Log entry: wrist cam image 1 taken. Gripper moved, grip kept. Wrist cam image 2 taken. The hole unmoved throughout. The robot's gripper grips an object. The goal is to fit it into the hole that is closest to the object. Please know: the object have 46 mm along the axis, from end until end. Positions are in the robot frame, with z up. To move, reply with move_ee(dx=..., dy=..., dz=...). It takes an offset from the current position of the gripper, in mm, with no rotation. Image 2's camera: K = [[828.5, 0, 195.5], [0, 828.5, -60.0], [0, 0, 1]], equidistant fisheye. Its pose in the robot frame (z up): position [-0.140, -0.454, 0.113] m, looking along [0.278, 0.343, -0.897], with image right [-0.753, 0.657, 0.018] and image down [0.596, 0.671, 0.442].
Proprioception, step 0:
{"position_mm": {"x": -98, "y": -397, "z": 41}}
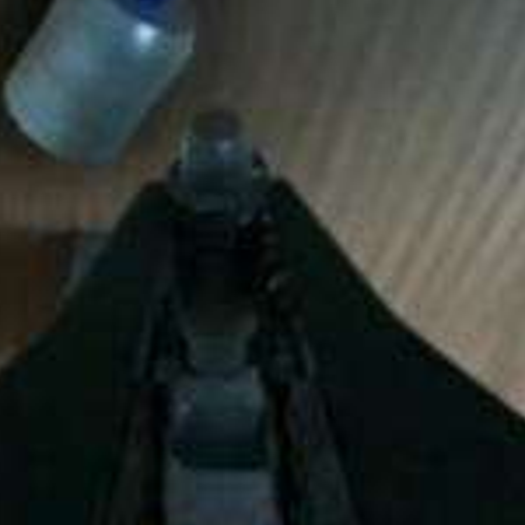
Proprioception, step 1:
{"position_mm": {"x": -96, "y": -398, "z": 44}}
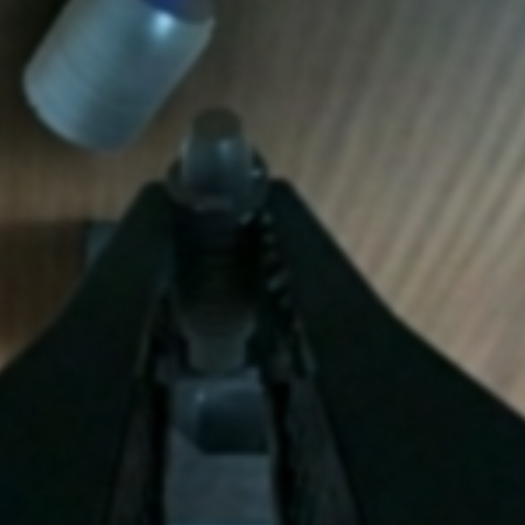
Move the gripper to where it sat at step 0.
move_ee(dx=-2, dy=1, dz=-3)
